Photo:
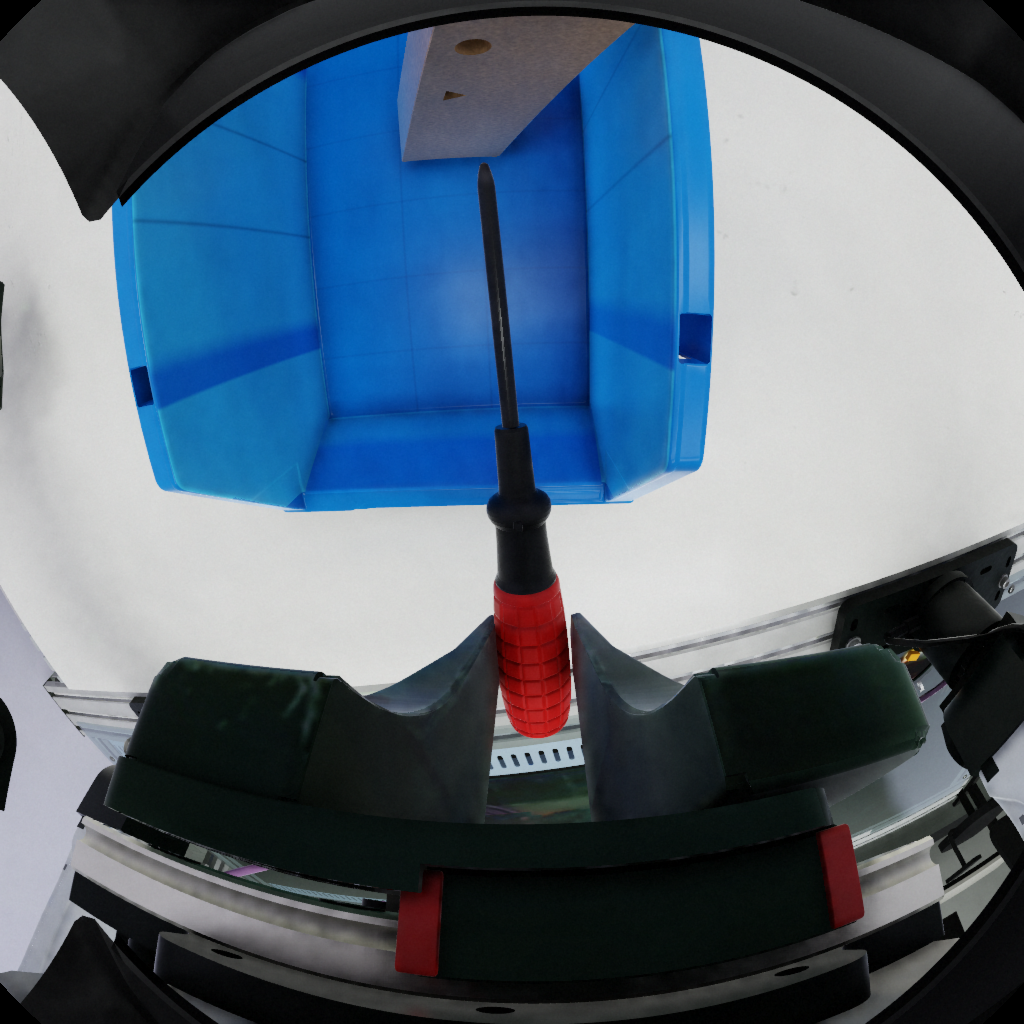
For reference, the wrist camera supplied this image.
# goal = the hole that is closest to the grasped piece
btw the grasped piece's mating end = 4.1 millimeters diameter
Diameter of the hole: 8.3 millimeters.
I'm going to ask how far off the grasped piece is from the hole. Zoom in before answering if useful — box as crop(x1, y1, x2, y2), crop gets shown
crop(300, 0, 660, 360)
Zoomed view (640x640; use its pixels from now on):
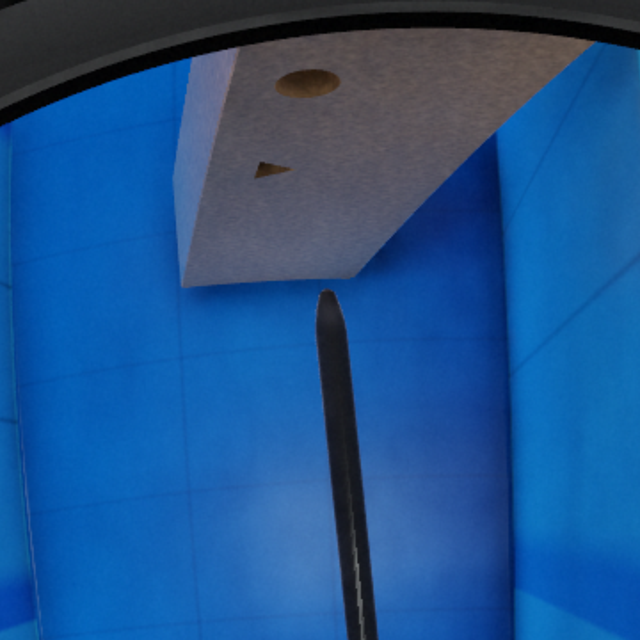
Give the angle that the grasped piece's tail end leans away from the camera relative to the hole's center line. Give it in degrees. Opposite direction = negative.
-3
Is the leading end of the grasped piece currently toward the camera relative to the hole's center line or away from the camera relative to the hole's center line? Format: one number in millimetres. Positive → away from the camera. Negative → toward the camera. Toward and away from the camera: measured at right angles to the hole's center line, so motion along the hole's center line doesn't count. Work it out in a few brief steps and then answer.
Leading end at x=326, y=289, hole at x=307, y=84
Gap along the axis ≈ 29.5 mm
Pushed straight in, it lands at x=309, y=105
Its miss has a component of 21.1 px away from the camera
Scale that way ≈ 3.23 px/mm
Offset = 21.1 / 3.23 = 6.5 mm
Answer: 6.5
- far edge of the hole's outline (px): x=308, y=97
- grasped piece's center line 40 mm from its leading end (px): x=356, y=577
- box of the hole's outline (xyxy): [274, 69, 340, 97]
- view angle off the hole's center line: 60°
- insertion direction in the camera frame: [-0.08, -0.90, -0.44]
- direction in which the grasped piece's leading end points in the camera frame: [-0.10, -0.92, -0.38]
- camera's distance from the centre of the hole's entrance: 12.6 cm
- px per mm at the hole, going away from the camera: 3.4
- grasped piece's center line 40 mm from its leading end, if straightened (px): x=352, y=577
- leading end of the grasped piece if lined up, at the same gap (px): x=325, y=276
